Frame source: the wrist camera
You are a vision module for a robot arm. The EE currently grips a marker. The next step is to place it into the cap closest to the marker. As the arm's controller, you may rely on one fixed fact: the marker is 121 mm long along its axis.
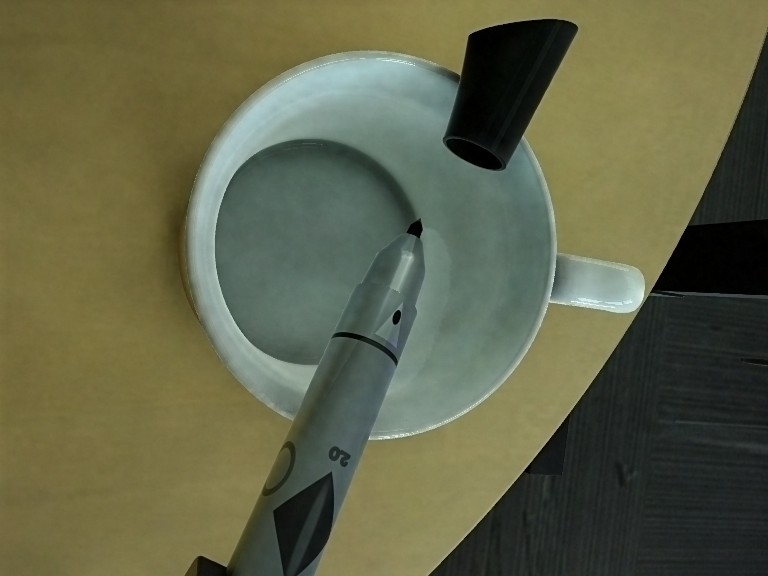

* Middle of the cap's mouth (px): [474, 154]
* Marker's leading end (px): [420, 217]
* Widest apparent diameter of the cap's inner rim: 60 px
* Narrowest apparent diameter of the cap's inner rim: 19 px
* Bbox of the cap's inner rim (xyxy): [446, 137, 501, 169]
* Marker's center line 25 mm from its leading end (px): [383, 306]
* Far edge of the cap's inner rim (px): [469, 162]
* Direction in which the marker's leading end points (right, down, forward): [0.35, -0.82, 0.46]
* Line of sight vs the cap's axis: 72 degrees
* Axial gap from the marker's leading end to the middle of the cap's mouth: 18 mm
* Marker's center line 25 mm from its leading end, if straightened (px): [373, 313]
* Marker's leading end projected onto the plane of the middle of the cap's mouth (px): [454, 149]
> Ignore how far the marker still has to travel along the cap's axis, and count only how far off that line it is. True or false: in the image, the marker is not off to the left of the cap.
False
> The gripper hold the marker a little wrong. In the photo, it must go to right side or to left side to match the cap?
Right side
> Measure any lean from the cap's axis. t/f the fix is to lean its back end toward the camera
false
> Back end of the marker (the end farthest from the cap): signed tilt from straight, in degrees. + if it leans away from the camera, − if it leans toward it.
-22°
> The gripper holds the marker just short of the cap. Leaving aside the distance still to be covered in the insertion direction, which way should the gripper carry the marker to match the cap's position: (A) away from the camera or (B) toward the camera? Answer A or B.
B
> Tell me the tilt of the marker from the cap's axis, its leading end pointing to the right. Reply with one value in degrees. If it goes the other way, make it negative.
-3
